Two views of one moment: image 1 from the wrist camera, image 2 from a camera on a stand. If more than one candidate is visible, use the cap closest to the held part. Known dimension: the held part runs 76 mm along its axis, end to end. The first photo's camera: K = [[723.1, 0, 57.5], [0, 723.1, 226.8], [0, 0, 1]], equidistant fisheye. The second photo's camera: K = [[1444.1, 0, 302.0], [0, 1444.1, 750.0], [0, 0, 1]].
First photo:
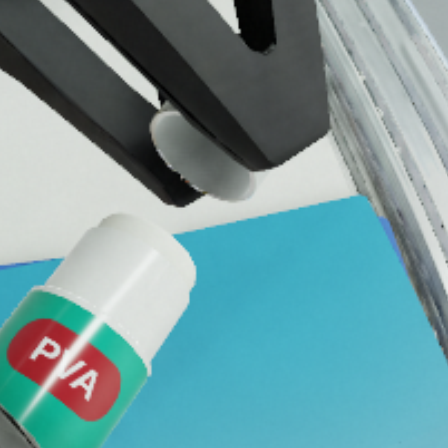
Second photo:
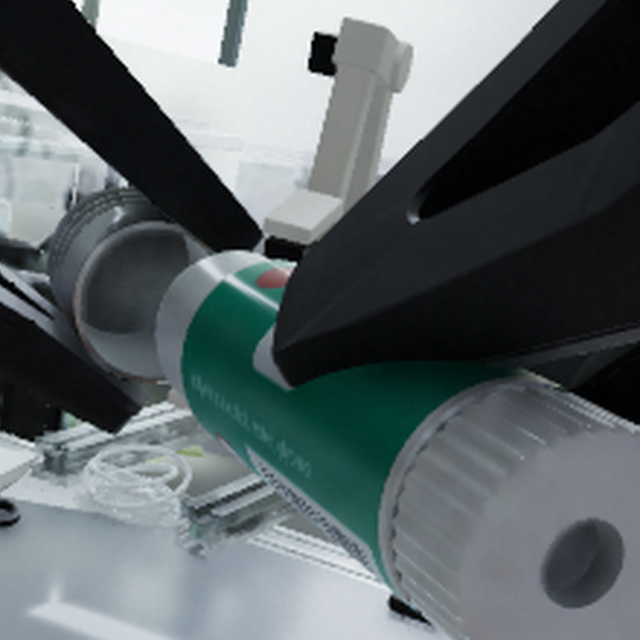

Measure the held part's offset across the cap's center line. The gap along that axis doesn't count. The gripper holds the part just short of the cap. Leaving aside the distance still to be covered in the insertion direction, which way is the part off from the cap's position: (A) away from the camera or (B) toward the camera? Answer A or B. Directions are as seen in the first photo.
B

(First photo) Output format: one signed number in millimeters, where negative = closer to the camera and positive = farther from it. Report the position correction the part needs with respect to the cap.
3.5

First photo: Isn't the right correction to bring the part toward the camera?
No

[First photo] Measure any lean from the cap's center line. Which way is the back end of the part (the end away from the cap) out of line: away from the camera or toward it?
Toward it

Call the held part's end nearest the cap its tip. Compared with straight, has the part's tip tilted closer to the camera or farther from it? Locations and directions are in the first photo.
Farther from the camera.

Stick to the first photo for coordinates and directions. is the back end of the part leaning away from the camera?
no

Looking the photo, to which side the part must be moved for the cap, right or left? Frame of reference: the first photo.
Left

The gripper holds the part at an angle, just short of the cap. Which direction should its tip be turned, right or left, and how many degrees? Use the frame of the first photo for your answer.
Right, 2.5 degrees

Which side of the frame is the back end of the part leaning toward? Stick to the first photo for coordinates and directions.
Right
